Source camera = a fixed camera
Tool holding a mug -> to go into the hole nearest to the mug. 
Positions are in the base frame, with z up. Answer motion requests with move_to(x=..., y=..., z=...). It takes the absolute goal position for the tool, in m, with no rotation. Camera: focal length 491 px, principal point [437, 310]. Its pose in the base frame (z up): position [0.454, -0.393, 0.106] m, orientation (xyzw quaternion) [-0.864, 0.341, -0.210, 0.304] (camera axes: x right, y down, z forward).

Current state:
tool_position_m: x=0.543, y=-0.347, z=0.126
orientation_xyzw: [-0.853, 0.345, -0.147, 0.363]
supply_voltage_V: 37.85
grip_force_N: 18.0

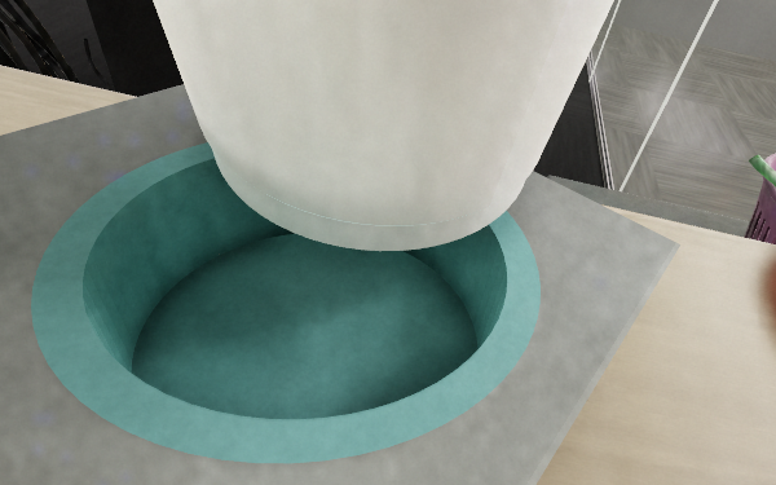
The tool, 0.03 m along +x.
move_to(x=0.573, y=-0.347, z=0.126)
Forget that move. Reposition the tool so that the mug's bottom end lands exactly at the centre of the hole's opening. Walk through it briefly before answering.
Now at x=0.543, y=-0.347, z=0.126
Move by x=-0.028, y=-0.015, z=-0.007
x: 0.543 - 0.028 = 0.515
y: -0.347 - 0.015 = -0.362
z: 0.126 - 0.007 = 0.119
=> move_to(x=0.515, y=-0.362, z=0.119)
